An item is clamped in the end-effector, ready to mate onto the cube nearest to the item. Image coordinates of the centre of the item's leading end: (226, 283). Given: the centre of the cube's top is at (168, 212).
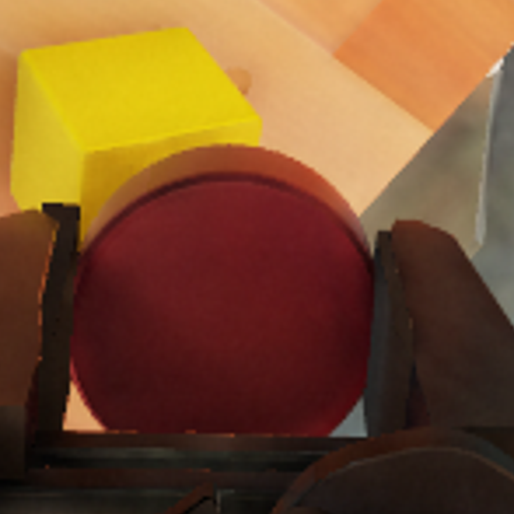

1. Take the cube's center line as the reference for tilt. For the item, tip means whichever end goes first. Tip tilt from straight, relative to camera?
33° away from the camera.

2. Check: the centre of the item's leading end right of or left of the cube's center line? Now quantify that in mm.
1.2 mm right

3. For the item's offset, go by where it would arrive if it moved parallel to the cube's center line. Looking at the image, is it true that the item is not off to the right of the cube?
No

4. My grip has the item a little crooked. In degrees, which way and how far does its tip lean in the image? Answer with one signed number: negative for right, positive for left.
-12°

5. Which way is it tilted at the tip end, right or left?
right

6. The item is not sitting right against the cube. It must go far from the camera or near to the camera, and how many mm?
Far from the camera, by 2.3 mm.

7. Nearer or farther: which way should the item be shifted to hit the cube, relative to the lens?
Farther

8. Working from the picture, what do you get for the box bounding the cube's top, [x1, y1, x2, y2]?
[69, 119, 266, 306]

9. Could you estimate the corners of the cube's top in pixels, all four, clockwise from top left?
(84, 154), (266, 119), (241, 262), (69, 306)

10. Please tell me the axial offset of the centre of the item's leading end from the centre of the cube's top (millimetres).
20.0

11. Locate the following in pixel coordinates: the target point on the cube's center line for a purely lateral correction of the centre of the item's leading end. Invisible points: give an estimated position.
(224, 297)

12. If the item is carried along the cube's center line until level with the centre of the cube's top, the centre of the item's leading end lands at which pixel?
(169, 199)
